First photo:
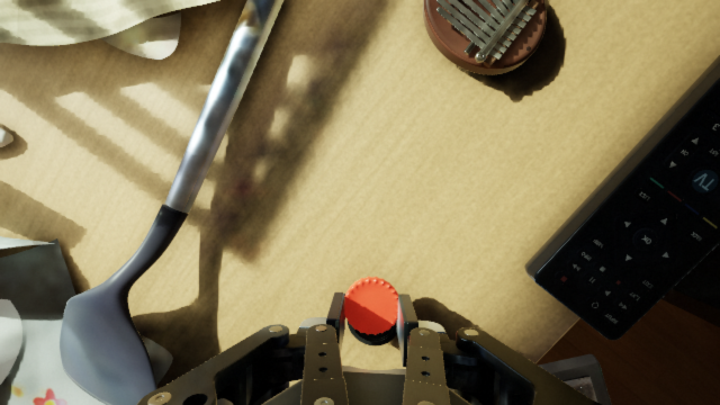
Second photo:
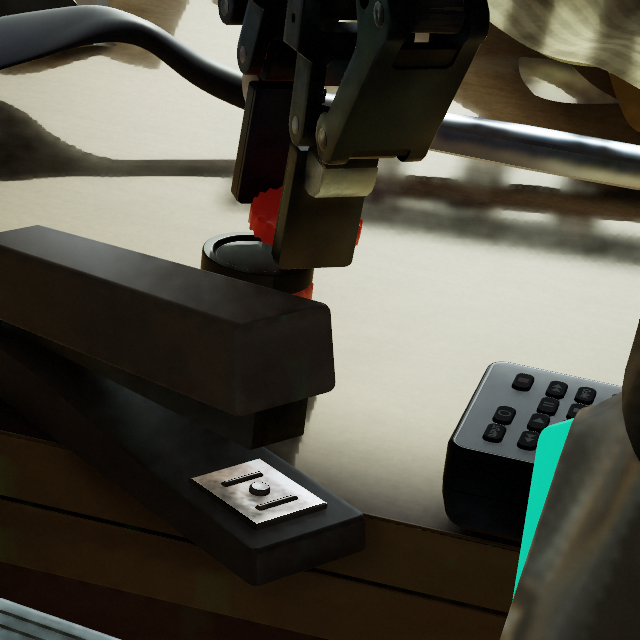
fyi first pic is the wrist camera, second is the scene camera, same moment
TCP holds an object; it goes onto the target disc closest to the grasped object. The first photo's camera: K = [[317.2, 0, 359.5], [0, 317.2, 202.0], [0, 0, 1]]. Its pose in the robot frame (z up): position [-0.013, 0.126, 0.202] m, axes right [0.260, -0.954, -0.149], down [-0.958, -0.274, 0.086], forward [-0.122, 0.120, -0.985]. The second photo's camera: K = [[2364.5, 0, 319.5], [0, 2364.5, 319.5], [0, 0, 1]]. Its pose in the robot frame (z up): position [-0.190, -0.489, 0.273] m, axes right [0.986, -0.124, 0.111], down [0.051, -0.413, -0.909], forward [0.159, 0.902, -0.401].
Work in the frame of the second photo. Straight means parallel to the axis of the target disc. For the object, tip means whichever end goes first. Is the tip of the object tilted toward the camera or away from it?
away
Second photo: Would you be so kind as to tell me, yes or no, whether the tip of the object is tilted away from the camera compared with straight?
Yes
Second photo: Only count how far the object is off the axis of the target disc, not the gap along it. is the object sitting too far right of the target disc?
yes
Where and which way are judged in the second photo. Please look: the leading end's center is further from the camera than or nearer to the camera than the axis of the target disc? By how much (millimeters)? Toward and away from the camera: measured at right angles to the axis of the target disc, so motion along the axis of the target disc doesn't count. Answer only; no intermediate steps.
Further, 5.5 mm
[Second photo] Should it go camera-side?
Yes.
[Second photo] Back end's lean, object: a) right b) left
a
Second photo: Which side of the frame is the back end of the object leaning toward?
Right
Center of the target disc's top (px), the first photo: (373, 320)
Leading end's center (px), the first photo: (371, 303)
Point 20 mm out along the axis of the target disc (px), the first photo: (369, 337)
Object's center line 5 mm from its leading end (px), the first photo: (372, 306)
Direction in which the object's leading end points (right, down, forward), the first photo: [0.03, -0.09, 1.00]
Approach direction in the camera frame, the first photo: [0.15, -0.09, 0.99]
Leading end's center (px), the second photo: (303, 231)
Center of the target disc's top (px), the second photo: (258, 252)
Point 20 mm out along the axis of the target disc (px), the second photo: (266, 186)
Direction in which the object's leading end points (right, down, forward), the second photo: [-0.15, 0.85, 0.50]
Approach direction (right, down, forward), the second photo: [-0.11, 0.91, 0.40]
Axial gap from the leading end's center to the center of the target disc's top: 5.7 mm
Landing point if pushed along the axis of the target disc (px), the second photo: (301, 250)
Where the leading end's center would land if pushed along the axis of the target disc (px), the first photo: (373, 299)
